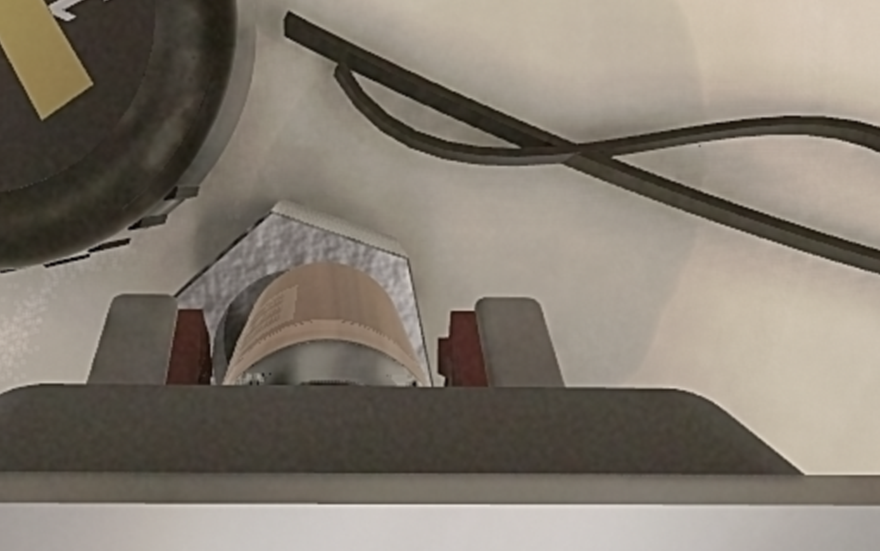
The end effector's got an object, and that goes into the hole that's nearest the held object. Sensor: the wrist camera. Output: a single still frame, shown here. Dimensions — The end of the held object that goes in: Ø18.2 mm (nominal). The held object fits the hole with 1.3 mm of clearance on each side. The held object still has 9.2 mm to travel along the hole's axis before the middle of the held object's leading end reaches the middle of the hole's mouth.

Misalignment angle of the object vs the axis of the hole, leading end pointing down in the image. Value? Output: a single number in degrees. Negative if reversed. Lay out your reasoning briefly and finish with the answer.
Leading end at [324, 339]
20 mm back along its center line: [324, 370]
If it were straight, that would be at [322, 366]
The difference has a component of 4.2 px down in the image
At about 10.06 px/mm, that's 4.2 / 10.06 = 0.4 mm
Its rear end leans asin(0.4 / 20) = 1° that way, so its leading end points up in the image
Final answer: -1
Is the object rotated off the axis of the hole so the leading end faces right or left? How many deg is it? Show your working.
Leading end at [324, 339]
20 mm back along its center line: [324, 370]
If it were straight, that would be at [322, 366]
The difference has a component of 1.9 px right
At about 9.85 px/mm, that's 1.9 / 9.85 = 0.2 mm
Its rear end leans asin(0.2 / 20) = 1° that way, so its leading end points left
Final answer: Left, 1°
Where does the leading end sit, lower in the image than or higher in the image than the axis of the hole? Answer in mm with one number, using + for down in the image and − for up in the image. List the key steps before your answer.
Leading end at [324, 339], hole at [298, 356]
Gap along the axis ≈ 9.2 mm
Pushed straight in, it lands at [324, 329]
Its miss has a component of 26.7 px up in the image
Scale that way ≈ 8.39 px/mm
Offset = 26.7 / 8.39 = 3.2 mm
Final answer: -3.2
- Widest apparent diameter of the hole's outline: 176 px
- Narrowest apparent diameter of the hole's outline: 171 px
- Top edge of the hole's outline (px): [299, 268]
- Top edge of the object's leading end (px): [324, 260]
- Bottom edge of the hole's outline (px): [298, 444]
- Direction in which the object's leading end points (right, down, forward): [-0.04, 0.08, 1.00]
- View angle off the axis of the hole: 8°
